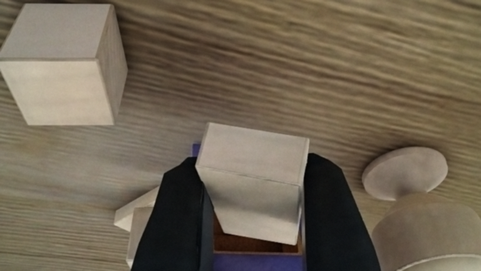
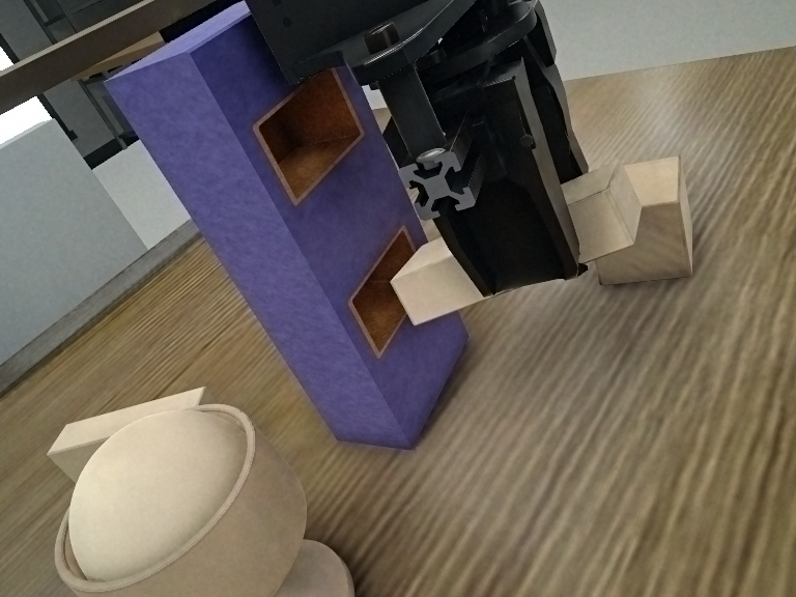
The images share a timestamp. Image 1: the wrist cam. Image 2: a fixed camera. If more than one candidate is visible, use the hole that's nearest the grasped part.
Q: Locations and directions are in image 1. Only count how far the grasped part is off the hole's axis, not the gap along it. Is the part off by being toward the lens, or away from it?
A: Toward the lens, 1.8 mm.

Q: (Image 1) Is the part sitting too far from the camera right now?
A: No

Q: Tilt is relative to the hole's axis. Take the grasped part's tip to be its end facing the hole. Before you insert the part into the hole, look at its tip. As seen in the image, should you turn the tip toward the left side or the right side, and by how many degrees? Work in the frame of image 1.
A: The left side, 8.0 degrees

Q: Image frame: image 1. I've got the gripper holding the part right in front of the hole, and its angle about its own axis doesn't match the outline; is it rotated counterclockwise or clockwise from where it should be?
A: It's rotated 13.6° clockwise from where it should be.

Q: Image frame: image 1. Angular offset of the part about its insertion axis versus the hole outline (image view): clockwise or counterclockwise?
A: clockwise

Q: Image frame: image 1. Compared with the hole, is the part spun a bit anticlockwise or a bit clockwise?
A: clockwise

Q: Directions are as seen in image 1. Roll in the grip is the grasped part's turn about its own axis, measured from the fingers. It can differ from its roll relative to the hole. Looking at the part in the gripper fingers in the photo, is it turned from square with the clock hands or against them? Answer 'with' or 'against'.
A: with

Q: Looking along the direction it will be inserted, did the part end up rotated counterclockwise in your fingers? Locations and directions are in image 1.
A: No

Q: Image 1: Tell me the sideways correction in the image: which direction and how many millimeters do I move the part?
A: Left, 1.7 mm

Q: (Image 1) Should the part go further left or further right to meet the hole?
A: left

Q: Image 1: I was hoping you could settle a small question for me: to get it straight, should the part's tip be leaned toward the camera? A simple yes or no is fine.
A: Yes

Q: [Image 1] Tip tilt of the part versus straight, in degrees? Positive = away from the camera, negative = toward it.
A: +16.0°

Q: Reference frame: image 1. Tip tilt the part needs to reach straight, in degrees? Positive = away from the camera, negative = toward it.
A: -16.0°
